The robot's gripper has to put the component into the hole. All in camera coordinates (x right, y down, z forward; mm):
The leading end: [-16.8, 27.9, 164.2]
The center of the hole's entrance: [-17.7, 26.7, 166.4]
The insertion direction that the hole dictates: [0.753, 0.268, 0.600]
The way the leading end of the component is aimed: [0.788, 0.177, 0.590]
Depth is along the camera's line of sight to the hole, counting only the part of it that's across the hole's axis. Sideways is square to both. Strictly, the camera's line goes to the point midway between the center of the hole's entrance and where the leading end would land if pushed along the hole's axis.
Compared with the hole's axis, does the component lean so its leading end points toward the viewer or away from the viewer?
Toward

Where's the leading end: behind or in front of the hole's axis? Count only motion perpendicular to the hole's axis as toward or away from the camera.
In front

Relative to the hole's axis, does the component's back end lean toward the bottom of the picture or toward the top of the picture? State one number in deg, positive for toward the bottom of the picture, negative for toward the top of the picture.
+5

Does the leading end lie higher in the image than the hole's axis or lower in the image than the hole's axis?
Lower
